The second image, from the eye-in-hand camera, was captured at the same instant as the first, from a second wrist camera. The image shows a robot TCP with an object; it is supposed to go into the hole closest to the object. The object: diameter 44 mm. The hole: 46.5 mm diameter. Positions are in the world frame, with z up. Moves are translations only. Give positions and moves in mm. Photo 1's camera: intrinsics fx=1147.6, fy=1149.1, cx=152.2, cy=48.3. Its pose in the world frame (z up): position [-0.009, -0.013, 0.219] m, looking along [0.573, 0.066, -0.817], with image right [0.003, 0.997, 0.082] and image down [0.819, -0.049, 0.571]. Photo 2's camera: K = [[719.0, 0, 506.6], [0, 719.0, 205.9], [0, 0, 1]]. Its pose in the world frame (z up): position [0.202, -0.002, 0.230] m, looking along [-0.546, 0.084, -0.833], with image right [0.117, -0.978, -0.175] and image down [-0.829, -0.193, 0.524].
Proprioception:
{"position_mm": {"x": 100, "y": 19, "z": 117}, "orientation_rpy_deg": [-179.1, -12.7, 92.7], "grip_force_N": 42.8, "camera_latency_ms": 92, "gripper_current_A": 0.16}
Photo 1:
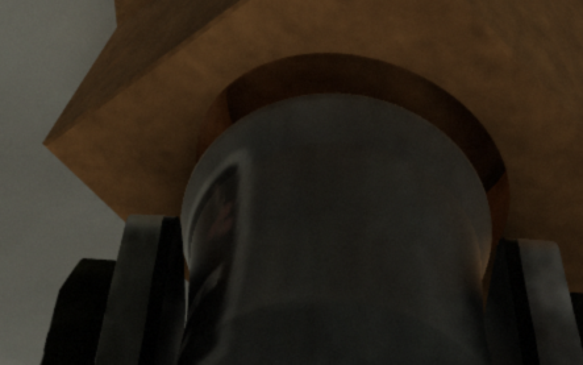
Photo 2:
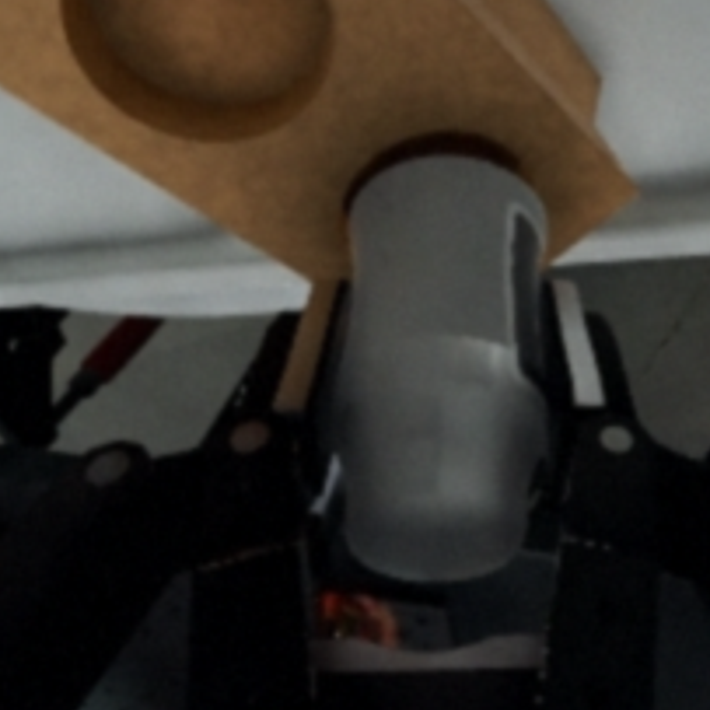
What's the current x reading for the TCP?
100 mm
